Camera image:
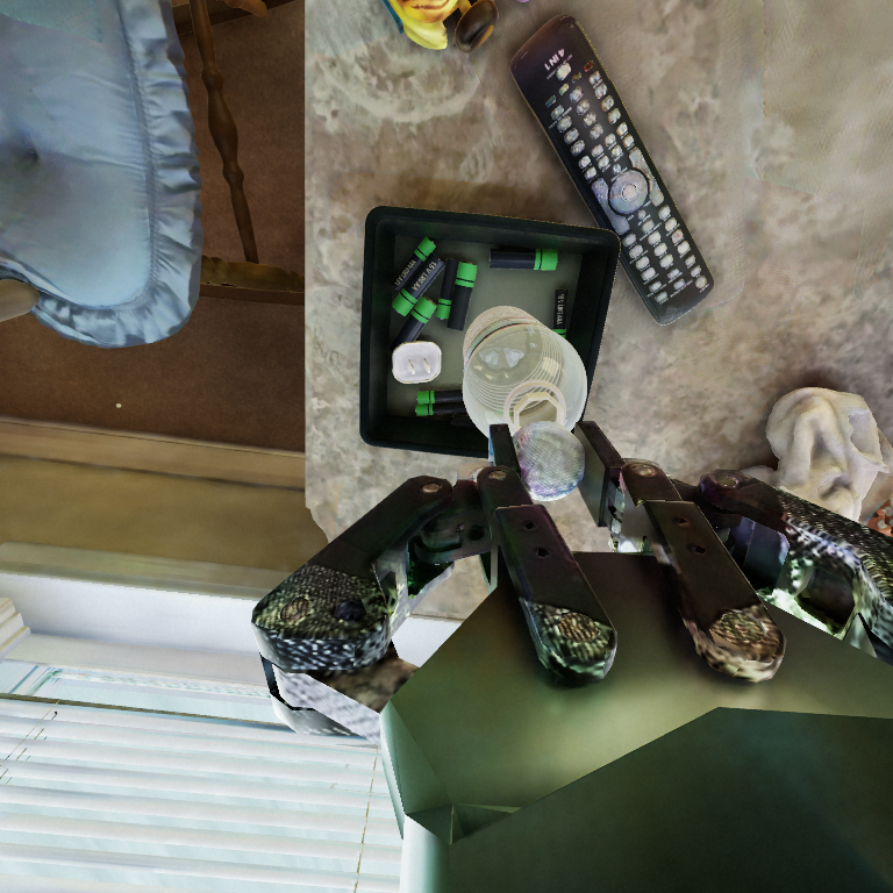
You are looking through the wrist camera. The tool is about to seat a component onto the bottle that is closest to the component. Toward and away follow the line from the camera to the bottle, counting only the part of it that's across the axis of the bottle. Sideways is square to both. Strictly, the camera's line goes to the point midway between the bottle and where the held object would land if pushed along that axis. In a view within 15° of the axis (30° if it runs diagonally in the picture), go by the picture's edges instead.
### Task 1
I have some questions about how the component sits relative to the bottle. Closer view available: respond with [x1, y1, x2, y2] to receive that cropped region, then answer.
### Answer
[450, 330, 630, 510]
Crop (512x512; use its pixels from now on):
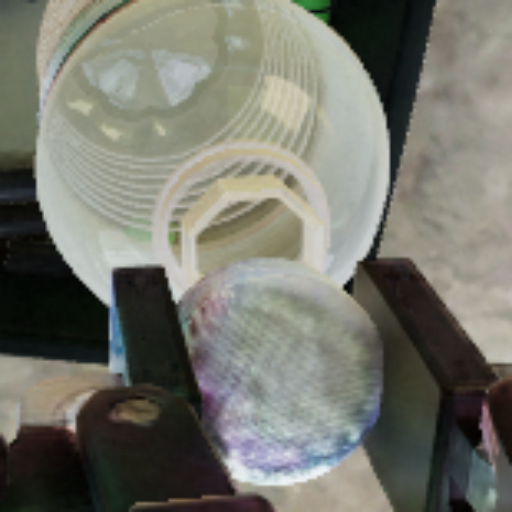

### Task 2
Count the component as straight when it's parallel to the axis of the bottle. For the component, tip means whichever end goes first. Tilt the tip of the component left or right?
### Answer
Right

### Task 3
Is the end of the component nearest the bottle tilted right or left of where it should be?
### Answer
left

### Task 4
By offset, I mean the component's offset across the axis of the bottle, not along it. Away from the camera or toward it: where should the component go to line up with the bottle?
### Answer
Toward it

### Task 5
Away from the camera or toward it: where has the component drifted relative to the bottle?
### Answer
Away from it

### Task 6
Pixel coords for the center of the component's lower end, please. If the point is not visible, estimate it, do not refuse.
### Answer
[261, 361]

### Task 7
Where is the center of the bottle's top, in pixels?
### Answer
[254, 255]

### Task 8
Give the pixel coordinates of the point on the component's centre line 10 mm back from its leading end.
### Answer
[277, 382]

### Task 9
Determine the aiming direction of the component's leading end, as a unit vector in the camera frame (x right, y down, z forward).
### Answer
[0.02, -0.22, 0.97]
